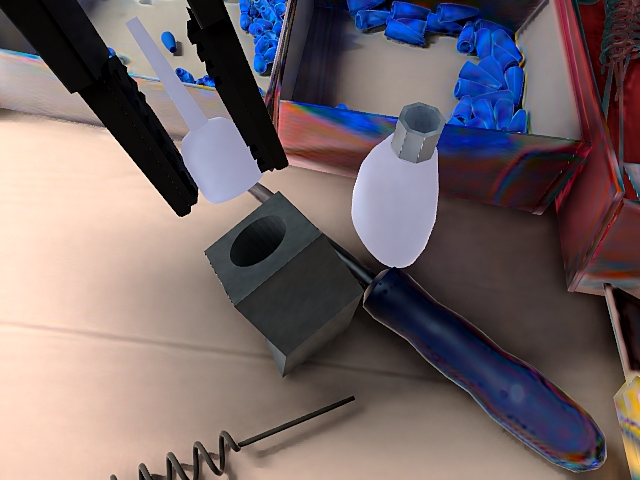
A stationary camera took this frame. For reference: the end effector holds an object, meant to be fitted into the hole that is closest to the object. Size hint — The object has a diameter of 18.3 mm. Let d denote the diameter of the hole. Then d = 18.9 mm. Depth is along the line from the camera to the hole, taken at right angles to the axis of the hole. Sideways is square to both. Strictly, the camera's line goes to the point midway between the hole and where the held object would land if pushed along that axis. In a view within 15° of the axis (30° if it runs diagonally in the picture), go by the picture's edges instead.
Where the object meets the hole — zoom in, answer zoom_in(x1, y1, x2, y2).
zoom_in(30, 0, 410, 380)
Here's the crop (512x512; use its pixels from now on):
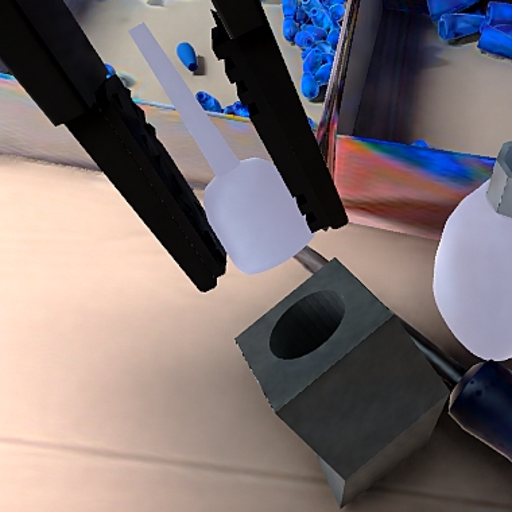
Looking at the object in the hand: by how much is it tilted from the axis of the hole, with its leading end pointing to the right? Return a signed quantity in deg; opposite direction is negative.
-6
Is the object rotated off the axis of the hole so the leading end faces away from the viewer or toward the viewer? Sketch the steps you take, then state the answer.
If it were straight, the object would be seen about 63° from end-on
It's seen about 71° from end-on
Its tail end leans 71 - 63 = 8° away from the viewer, so its leading end points toward the viewer
Final answer: toward
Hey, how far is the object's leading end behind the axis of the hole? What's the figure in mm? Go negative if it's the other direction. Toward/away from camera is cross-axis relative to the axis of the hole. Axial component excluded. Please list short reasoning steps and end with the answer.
Leading end at (278, 246), hole at (306, 323)
Gap along the axis ≈ 17.5 mm
Pushed straight in, it lands at (325, 304)
Its miss has a component of 2.7 px away from the viewer
Scale that way ≈ 2.59 px/mm
Offset = 2.7 / 2.59 = 1.0 mm
Final answer: 1.0
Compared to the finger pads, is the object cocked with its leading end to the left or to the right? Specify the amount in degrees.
right, 3°
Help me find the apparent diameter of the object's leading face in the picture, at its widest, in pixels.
93 px
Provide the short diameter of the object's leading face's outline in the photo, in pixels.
31 px
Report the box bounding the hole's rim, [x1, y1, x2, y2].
[269, 290, 345, 359]
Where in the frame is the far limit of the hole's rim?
(292, 305)
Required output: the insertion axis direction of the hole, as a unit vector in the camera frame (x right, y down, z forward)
[0.47, 0.64, 0.61]
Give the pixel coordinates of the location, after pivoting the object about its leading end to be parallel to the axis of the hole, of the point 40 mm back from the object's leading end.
(136, 72)
